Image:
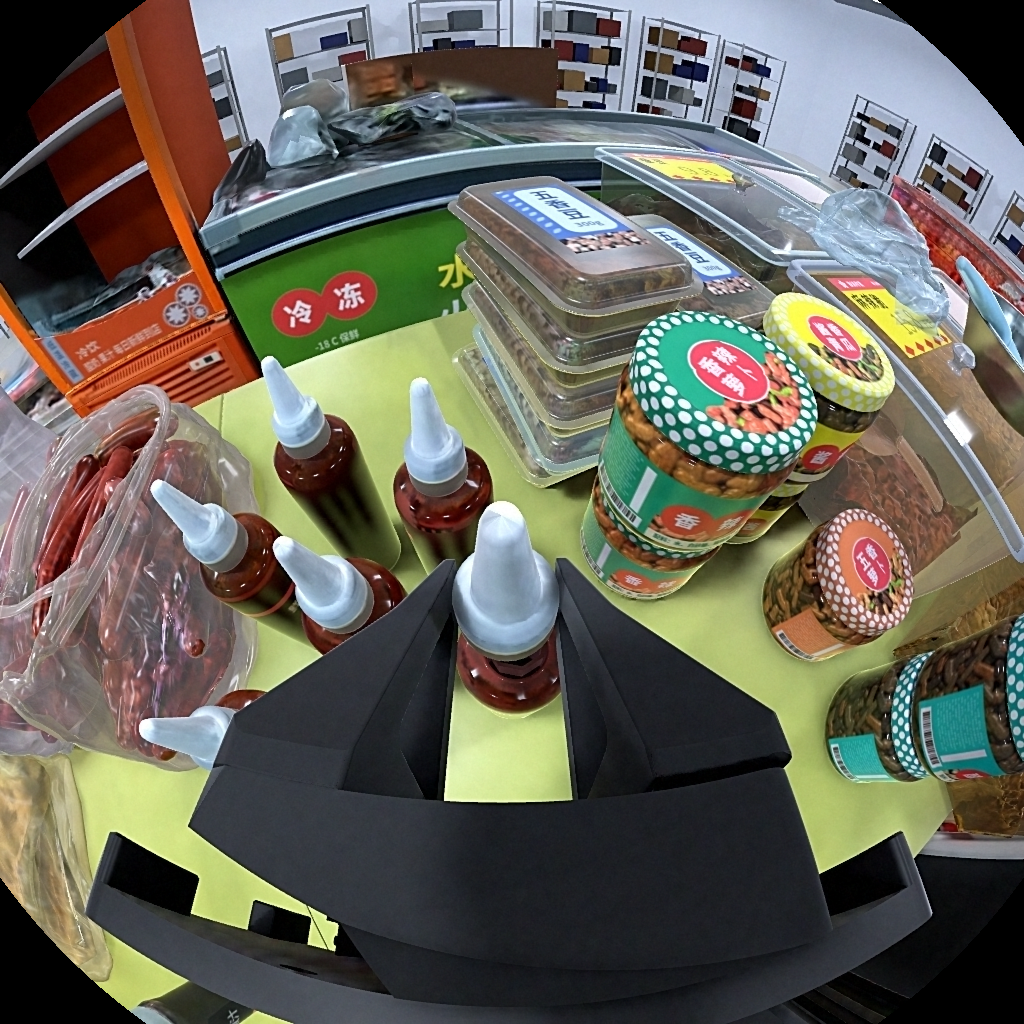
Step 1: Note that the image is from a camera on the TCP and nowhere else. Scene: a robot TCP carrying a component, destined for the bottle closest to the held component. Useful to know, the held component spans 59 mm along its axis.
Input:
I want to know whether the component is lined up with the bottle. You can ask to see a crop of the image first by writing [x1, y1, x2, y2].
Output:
[400, 480, 680, 760]
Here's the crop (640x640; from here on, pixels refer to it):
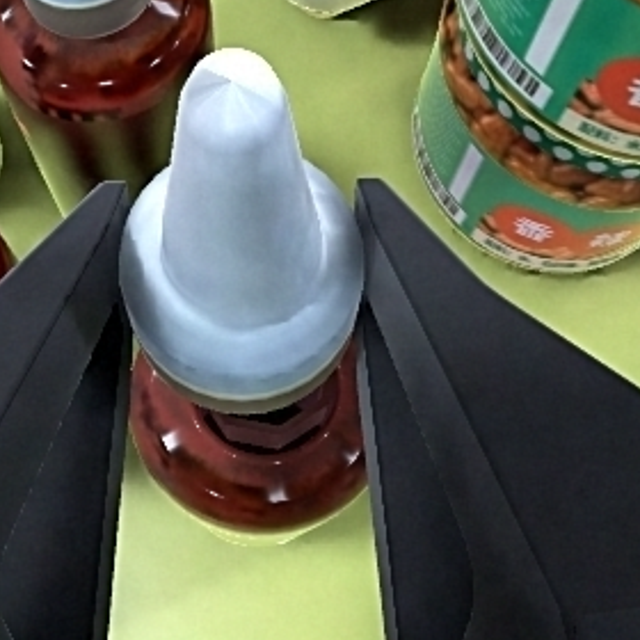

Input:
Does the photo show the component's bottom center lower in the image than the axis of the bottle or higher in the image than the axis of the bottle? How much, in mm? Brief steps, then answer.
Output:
Bottom at (243,306), bottle at (267,363)
Gap along the axis ≈ 28.3 mm
Pushed straight on, it lands at (245,354)
Its miss has a component of 8.9 px up in the image
Scale that way ≈ 6.34 px/mm
Offset = 8.9 / 6.34 = 1.4 mm
Final answer: 1.4 mm higher

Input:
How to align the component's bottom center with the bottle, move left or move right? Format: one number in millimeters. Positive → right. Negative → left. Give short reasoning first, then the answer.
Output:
Bottom at (243,306), bottle at (267,363)
Gap along the axis ≈ 28.3 mm
Pushed straight on, it lands at (245,354)
Its miss has a component of 21.7 px left
Scale that way ≈ 6.57 px/mm
Offset = 21.7 / 6.57 = 3.3 mm
Final answer: 3.3

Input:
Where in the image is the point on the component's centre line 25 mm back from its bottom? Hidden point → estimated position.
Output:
(241,241)

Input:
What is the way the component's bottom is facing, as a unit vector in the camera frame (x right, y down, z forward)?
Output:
[0.00, 0.49, 0.87]

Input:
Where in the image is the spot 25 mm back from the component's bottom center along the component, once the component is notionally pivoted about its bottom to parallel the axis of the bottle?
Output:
(241,243)
